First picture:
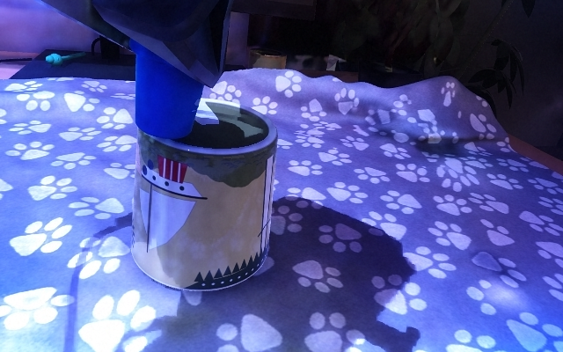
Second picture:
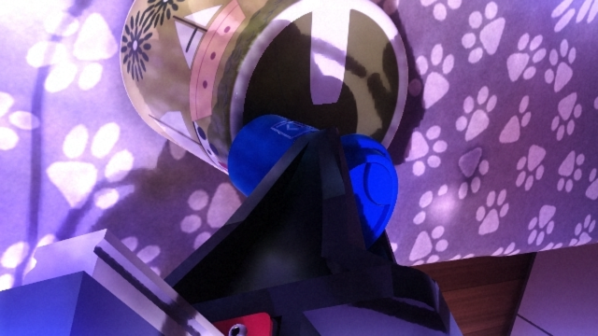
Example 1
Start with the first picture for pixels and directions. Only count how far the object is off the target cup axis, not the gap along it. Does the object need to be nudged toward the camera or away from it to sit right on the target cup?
Away from it
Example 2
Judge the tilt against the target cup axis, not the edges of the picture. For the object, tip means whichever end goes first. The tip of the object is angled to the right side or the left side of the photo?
It is angled to the left side.
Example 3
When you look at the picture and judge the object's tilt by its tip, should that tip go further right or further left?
The tip should go further right.
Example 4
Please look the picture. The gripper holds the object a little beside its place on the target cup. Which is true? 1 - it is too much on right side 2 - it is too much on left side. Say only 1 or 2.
2
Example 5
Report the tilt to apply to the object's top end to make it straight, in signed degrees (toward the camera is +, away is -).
-2°
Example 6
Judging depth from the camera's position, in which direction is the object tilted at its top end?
Toward the camera's position
